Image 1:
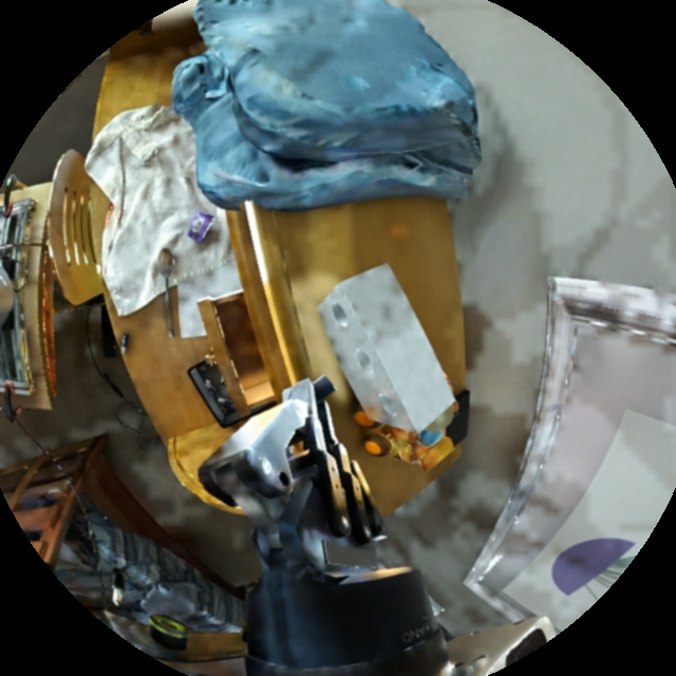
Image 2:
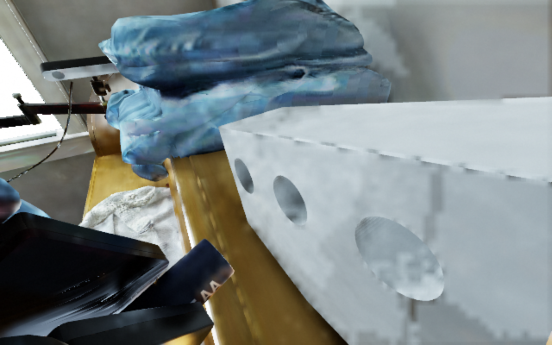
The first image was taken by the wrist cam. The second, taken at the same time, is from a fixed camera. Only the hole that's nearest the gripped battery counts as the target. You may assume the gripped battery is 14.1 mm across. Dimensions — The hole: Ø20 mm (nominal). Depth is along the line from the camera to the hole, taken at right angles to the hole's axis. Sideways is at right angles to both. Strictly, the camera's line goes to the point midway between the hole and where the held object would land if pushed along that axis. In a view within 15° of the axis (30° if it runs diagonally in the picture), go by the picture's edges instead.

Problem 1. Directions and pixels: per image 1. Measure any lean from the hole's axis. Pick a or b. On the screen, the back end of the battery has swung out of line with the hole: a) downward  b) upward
a

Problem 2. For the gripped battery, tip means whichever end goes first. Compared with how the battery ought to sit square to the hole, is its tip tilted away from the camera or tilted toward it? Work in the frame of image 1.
Toward it

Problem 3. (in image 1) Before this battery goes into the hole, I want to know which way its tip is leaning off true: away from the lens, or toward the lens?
Toward the lens

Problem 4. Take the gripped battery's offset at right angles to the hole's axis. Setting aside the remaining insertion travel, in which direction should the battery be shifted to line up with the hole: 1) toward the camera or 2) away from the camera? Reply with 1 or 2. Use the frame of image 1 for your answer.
1
